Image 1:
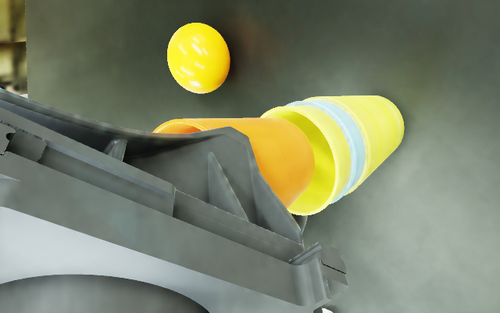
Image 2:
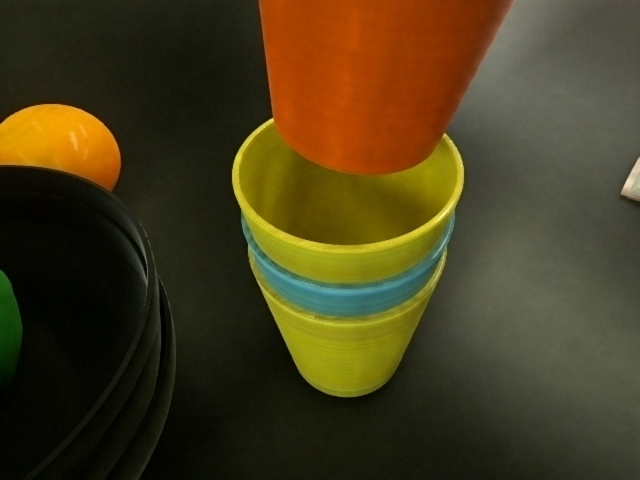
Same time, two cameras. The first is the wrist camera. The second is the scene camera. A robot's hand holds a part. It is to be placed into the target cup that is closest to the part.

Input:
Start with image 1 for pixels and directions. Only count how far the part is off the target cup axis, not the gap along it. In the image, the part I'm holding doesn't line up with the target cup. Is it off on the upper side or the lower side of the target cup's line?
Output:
upper

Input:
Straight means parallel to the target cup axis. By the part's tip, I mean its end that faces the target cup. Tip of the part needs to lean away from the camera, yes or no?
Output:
No

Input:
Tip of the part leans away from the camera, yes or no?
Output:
Yes

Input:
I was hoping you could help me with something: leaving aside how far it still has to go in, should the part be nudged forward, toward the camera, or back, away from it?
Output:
back

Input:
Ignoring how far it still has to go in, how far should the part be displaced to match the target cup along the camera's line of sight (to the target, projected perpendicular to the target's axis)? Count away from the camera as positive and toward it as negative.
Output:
+4.2 mm

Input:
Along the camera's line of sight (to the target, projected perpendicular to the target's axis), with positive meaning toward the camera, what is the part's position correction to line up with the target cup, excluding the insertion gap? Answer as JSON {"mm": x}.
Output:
{"mm": -4.2}
